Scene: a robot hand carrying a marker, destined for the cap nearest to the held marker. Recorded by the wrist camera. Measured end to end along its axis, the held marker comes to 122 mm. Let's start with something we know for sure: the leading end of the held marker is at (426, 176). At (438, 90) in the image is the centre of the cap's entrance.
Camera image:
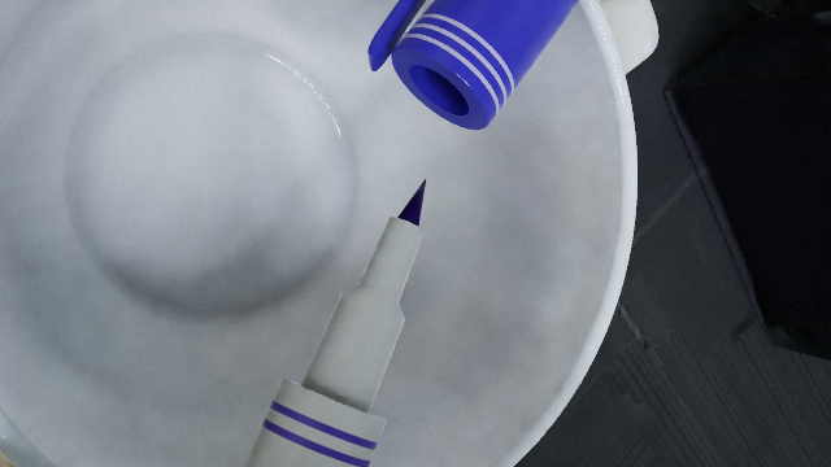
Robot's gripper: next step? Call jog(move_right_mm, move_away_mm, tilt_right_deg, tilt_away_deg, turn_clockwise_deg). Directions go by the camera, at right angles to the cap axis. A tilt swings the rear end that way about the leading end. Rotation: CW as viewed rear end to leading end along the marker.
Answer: jog(-6.4, -1.6, -14, 1, 0)
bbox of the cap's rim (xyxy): [409, 64, 468, 115]
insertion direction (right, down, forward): [0.59, -0.78, 0.21]
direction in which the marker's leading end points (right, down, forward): [0.37, -0.91, 0.20]
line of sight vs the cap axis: 69.0°
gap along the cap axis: 11.3 mm
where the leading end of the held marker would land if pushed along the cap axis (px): (469, 120)
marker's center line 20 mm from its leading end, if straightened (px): (345, 283)
